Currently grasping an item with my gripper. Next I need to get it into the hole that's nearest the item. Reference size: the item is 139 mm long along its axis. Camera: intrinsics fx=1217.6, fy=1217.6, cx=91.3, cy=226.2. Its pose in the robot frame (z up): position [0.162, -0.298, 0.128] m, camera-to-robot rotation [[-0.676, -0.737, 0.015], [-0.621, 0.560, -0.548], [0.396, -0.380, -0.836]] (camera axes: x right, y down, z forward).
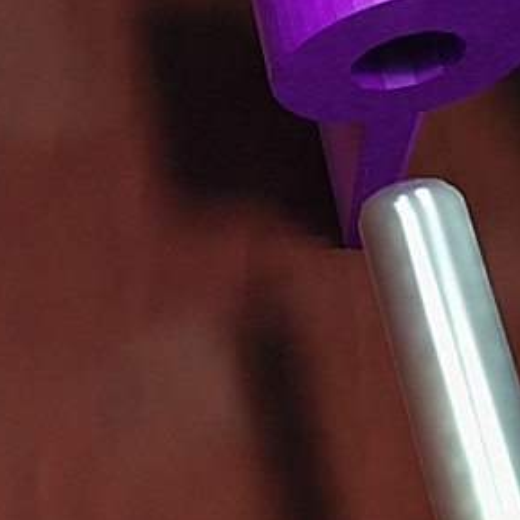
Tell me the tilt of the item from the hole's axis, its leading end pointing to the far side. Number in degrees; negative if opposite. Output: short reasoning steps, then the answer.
Leading end at (403, 189)
20 mm back along its center line: (461, 394)
If it were straight, that would be at (454, 396)
The difference has a component of 0.6 px to the near side
At about 2.05 px/mm, that's 0.6 / 2.05 = 0.3 mm
Its rear end leans asin(0.3 / 20) = 1° that way, so its leading end points to the far side
Answer: 1
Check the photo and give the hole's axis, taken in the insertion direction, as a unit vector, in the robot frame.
[0.78, -0.63, 0.00]
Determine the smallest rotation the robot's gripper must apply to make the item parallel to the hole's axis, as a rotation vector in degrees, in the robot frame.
[-1, -1, -1]
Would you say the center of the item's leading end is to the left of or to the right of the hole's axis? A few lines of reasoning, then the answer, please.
Leading end at (403, 189), hole at (407, 61)
Gap along the axis ≈ 11.7 mm
Pushed straight in, it lands at (376, 80)
Its miss has a component of 35.2 px left
Scale that way ≈ 10.73 px/mm
Offset = 35.2 / 10.73 = 3.3 mm
Answer: Left
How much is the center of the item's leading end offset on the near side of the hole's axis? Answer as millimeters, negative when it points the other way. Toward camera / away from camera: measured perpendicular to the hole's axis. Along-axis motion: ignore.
-2.3
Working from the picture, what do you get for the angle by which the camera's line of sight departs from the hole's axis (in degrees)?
65
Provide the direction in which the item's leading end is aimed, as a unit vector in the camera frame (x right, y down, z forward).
[-0.16, -0.91, 0.38]
